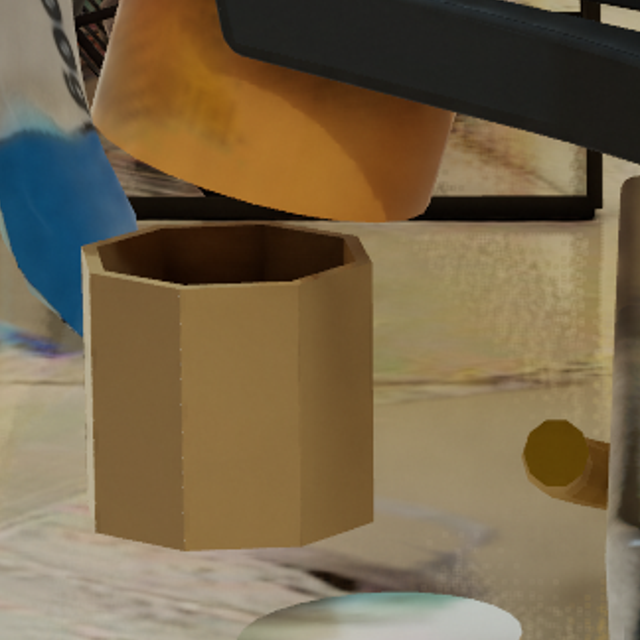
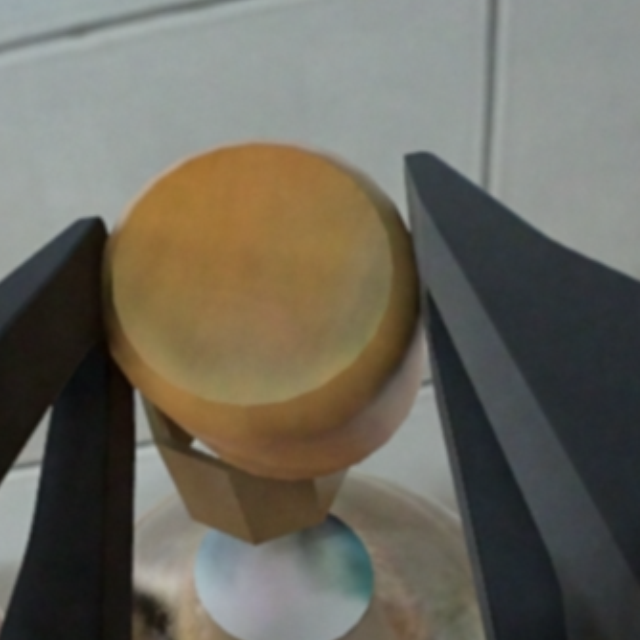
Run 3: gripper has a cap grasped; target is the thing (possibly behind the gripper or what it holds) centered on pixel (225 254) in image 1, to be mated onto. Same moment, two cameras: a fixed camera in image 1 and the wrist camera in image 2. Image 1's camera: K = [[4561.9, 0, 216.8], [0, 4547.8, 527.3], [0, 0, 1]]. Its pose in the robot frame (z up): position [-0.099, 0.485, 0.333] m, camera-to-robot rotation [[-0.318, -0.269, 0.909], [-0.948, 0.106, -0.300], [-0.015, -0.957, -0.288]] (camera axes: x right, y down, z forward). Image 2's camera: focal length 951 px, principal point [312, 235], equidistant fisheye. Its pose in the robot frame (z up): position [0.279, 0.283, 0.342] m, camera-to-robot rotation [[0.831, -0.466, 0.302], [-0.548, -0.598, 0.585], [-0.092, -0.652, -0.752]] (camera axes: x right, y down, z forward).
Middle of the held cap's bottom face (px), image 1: [260, 156]
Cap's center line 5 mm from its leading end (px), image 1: [274, 108]
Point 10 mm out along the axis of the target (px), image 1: [223, 150]
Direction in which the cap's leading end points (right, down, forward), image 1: [-0.26, 0.90, 0.34]
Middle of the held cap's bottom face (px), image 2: [292, 351]
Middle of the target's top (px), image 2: [235, 377]
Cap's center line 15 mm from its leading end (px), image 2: [279, 311]
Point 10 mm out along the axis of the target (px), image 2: [223, 335]
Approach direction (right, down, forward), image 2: [0.09, 0.65, 0.75]
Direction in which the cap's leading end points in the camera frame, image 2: [0.08, 0.41, 0.91]
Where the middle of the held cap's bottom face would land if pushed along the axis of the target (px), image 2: [298, 382]
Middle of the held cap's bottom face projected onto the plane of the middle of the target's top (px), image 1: [261, 234]
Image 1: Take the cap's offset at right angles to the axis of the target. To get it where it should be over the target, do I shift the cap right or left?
left
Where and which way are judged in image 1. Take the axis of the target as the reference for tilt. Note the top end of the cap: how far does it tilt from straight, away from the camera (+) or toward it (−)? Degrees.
-4°
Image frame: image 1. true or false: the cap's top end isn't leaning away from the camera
true
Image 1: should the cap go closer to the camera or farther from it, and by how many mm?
closer to the camera, 8 mm
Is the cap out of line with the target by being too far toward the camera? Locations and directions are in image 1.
No
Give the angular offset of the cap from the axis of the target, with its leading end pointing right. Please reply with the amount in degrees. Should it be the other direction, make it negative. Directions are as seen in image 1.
-16
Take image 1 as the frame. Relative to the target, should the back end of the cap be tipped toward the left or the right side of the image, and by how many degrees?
Toward the left side, 16 degrees
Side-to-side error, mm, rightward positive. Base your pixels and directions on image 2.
8 mm
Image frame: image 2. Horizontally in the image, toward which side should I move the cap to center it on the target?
The left.
